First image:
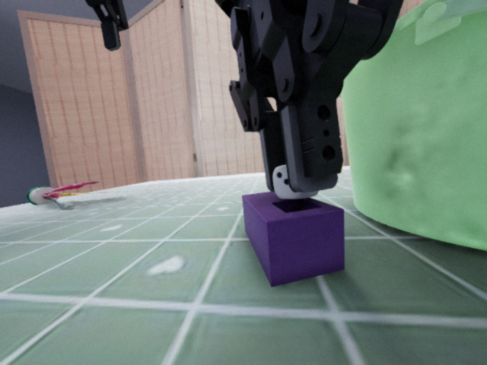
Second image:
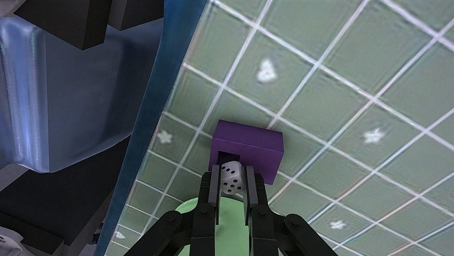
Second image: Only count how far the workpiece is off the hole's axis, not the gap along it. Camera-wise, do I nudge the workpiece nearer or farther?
nearer

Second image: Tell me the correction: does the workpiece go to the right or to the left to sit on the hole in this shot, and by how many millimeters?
To the left, 4.7 millimeters

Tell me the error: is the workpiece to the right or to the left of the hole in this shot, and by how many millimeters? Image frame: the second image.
To the right, 4.7 millimeters

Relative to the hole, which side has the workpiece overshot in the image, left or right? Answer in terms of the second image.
Right

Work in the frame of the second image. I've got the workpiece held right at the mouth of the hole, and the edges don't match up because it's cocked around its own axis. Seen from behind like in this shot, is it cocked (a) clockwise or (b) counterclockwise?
b

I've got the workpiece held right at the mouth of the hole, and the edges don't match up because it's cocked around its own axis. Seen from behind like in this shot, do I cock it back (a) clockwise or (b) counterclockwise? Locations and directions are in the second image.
a

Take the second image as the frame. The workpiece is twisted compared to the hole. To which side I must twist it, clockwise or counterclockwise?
Clockwise

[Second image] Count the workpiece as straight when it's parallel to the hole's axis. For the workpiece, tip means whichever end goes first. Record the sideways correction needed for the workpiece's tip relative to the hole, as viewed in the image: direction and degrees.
Right, 8.3°
